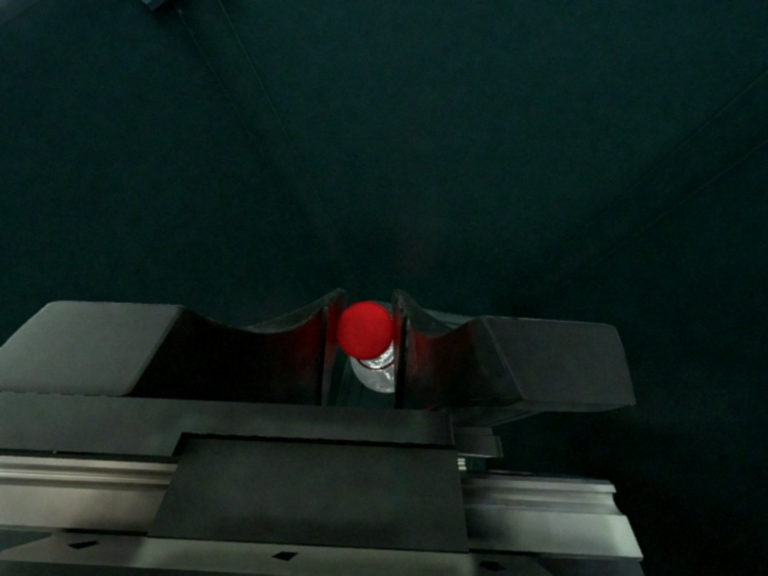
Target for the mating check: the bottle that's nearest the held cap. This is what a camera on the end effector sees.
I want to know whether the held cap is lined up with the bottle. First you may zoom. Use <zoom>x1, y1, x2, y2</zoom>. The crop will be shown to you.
<zoom>300, 290, 400, 390</zoom>
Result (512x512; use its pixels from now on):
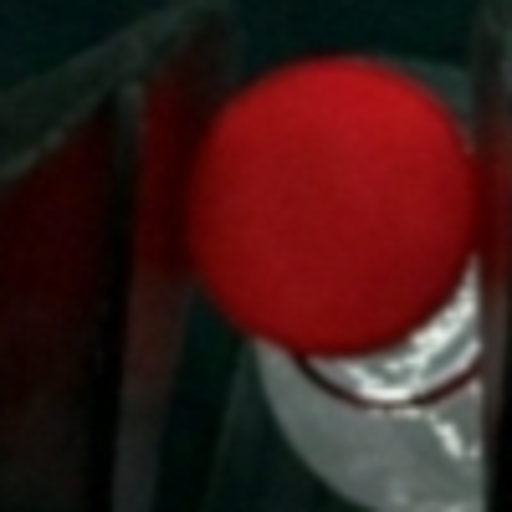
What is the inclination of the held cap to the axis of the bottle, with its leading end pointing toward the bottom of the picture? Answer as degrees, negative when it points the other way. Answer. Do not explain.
-3.7
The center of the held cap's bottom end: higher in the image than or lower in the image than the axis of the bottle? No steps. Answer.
higher
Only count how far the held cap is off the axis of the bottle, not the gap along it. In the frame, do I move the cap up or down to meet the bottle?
down
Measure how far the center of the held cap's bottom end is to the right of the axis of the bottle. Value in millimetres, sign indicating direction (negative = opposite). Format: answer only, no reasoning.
-4
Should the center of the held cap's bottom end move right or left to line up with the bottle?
right
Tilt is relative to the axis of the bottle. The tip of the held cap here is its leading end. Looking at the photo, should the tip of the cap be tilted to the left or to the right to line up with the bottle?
To the right.
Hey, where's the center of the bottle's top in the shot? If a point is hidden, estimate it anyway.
(375, 264)
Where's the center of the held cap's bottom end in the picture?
(341, 217)
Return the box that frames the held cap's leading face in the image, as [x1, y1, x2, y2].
[204, 83, 479, 362]
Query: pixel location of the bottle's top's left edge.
(270, 266)
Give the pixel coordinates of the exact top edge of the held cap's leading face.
(344, 83)
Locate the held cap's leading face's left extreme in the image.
(204, 218)
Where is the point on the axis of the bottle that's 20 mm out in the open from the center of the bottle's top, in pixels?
(345, 234)
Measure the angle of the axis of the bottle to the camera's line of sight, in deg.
12.2
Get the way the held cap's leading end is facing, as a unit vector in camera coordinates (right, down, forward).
[0.01, 0.31, 0.95]
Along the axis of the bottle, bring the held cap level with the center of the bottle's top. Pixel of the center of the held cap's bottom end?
(346, 222)
